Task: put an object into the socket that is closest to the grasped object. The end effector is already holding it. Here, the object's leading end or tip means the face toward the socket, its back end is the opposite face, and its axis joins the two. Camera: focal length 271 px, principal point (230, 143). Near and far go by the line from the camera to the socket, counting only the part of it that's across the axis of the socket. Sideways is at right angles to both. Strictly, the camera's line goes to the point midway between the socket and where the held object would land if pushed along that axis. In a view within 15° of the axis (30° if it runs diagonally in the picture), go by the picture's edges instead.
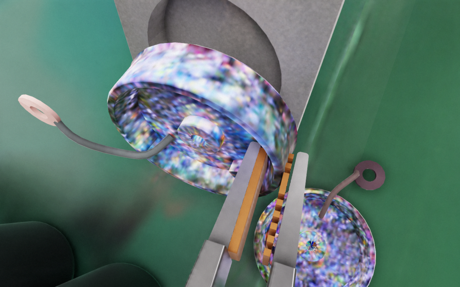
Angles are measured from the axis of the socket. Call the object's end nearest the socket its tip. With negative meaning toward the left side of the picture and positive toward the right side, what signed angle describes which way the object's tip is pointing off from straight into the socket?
-5°

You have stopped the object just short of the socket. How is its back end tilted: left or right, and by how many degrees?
Right, 5°

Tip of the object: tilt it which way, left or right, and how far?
5° to the right

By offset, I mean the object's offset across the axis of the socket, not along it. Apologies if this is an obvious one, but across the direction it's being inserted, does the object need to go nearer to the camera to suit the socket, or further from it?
further

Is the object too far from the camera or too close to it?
Too close to the camera, by 16.4 mm.

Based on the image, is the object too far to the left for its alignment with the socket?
No
